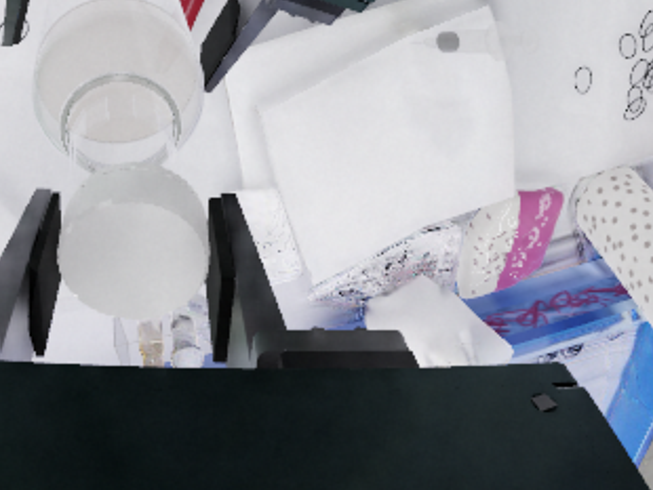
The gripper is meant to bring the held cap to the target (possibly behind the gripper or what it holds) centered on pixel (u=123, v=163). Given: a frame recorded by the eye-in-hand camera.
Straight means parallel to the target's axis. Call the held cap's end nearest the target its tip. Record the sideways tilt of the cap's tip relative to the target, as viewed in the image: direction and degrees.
Right, 4°
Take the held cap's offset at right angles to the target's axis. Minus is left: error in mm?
2.1 mm
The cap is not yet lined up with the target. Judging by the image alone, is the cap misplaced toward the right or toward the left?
Toward the right
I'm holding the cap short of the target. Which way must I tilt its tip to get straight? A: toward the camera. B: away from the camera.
A
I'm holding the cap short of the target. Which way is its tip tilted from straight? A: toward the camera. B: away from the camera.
B
